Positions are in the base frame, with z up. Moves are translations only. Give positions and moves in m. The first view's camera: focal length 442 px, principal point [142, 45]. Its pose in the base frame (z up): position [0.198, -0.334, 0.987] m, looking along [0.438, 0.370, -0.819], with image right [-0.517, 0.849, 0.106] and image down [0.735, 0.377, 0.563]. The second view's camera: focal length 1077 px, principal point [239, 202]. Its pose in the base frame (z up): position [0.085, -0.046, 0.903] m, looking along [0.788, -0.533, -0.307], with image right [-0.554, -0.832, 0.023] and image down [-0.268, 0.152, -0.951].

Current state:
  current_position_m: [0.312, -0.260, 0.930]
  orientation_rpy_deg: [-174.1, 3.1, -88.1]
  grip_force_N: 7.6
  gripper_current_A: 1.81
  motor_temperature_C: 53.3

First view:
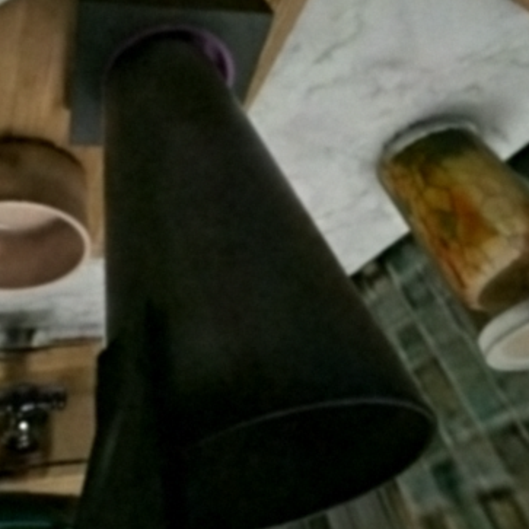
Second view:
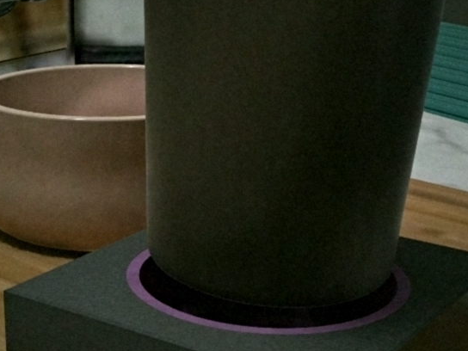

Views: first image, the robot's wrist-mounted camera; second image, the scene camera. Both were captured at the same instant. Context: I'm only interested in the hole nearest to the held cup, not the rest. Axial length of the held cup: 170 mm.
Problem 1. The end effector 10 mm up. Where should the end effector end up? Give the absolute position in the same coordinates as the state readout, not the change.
[0.312, -0.260, 0.940]
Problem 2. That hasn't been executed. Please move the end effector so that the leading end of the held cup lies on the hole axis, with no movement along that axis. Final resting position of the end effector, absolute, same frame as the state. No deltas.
[0.308, -0.257, 0.930]
